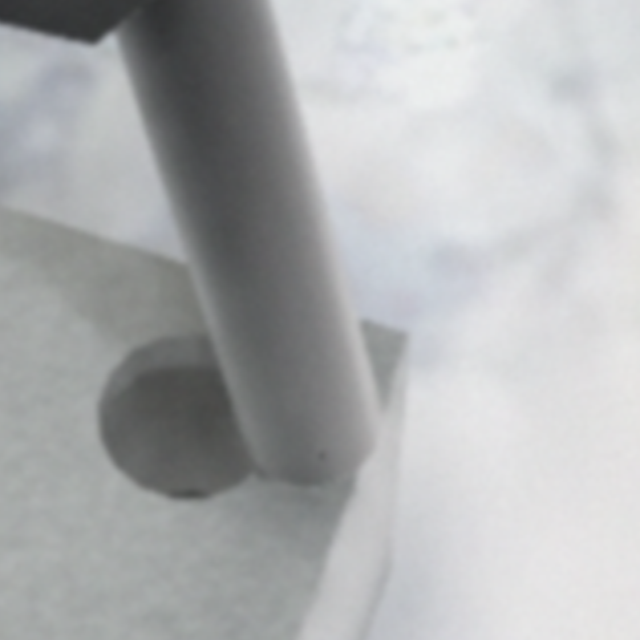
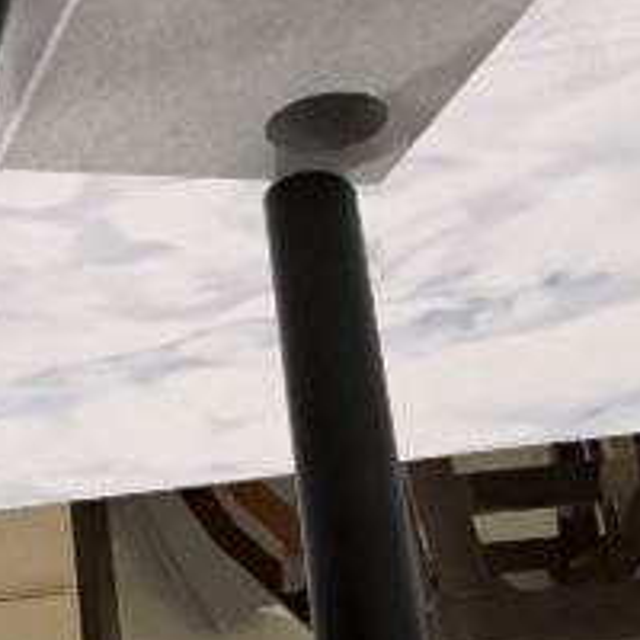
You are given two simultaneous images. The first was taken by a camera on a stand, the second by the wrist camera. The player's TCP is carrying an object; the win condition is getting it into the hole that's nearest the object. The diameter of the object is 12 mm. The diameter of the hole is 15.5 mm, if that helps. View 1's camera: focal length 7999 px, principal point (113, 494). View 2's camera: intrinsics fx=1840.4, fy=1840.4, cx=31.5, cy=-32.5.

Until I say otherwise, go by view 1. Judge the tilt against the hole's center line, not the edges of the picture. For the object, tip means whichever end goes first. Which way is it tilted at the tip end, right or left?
right

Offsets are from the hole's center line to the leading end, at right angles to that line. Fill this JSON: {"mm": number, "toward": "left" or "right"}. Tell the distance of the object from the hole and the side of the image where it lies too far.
{"mm": 11.0, "toward": "right"}

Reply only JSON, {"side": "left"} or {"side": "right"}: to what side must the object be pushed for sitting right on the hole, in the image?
{"side": "left"}

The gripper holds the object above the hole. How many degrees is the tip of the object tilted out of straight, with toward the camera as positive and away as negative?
-3.4°

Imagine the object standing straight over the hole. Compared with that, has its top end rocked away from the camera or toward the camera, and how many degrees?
Toward the camera, 3.4 degrees.

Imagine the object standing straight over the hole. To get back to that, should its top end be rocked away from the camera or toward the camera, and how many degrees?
Away from the camera, 3.4 degrees.

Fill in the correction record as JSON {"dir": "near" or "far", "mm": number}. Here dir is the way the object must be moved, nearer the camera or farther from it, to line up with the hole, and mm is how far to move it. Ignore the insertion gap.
{"dir": "far", "mm": 2.1}
